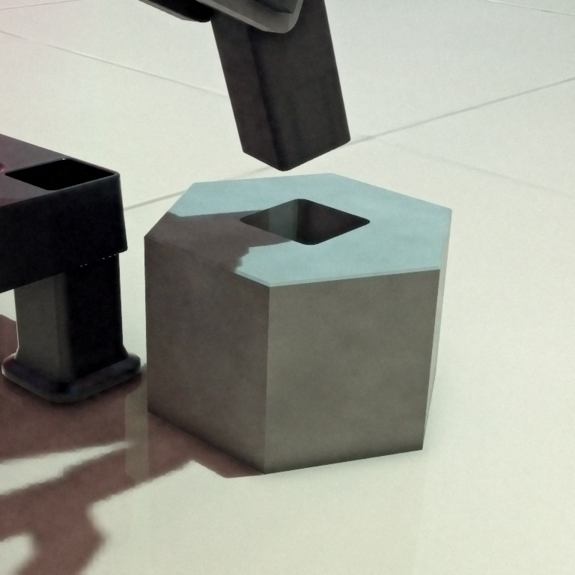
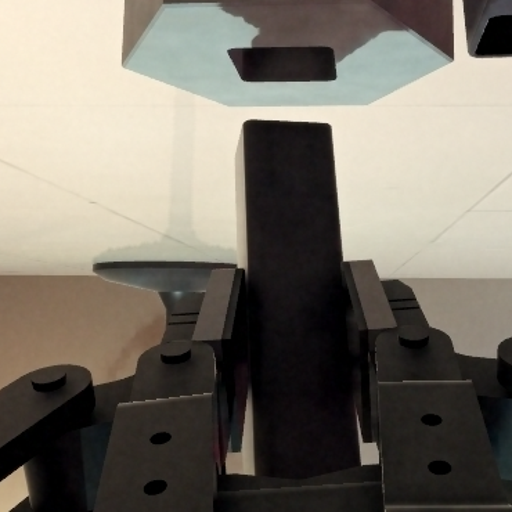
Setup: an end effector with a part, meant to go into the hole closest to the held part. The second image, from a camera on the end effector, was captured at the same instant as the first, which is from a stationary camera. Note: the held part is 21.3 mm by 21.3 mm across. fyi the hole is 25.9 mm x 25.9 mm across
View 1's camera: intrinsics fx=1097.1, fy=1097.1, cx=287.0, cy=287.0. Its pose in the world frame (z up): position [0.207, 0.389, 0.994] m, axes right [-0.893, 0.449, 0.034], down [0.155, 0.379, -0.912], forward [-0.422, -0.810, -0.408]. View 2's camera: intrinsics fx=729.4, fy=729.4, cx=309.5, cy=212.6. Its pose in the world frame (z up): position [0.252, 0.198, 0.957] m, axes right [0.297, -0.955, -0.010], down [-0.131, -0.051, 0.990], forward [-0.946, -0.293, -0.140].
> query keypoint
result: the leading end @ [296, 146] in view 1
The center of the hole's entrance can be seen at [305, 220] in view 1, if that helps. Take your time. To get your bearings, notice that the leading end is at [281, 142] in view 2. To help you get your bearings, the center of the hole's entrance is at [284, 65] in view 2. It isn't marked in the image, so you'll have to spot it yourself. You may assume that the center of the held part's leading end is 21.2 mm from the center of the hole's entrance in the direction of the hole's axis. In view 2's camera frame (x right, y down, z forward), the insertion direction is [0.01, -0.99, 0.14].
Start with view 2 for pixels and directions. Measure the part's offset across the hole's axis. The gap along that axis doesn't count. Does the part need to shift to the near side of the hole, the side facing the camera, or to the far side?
far

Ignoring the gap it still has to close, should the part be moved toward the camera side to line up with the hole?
No

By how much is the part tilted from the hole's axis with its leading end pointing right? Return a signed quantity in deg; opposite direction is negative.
-4

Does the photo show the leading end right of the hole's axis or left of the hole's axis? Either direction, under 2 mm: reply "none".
none

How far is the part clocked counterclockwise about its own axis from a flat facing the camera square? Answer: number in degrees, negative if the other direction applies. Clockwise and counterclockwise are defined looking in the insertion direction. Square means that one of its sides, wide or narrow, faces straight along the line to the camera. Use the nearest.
-11

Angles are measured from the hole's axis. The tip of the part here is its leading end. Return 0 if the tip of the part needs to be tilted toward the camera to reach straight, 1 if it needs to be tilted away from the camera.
0

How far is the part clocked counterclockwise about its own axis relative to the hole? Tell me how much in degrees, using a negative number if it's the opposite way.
-16

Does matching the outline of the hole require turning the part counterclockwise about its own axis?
Yes
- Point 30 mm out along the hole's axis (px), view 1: [309, 108]
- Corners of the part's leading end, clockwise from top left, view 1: [239, 151], [308, 120], [354, 140], [283, 173]
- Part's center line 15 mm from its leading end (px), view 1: [284, 90]
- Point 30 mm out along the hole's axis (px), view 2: [283, 181]
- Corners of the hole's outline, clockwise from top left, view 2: [225, 48], [333, 46], [337, 81], [243, 82]
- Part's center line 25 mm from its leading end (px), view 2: [286, 237]
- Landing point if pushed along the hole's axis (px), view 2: [282, 59]
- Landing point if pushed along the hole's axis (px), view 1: [293, 225]

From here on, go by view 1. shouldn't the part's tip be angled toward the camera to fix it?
yes

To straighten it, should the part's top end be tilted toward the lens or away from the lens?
Away from the lens, 8 degrees.

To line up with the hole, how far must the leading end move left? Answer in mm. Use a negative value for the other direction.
-3.0

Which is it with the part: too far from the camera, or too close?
Too close to the camera, 3.5 mm.

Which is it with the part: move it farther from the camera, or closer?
Move it farther from the camera, 3.5 mm.
